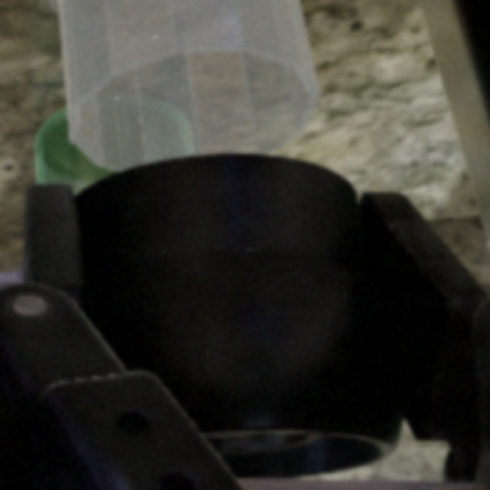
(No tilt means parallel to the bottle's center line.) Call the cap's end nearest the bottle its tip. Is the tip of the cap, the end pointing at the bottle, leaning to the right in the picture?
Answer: Yes

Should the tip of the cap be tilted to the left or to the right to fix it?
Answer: The tip should be tilted to the left.

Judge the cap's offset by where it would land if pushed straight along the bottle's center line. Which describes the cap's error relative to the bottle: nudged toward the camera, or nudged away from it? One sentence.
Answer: It's nudged away from the camera.

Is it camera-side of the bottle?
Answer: No.

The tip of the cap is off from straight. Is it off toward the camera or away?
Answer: toward
